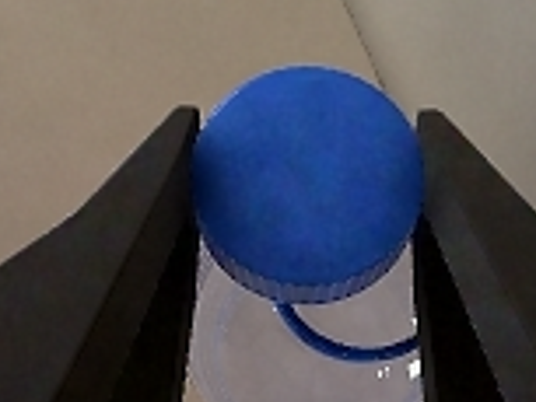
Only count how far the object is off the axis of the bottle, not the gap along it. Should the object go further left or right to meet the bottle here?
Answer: right
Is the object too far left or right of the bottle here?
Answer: left
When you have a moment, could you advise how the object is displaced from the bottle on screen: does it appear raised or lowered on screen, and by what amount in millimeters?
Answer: Raised, 5.9 mm
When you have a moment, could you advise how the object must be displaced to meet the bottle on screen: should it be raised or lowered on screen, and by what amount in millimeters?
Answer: Lowered, 5.9 mm
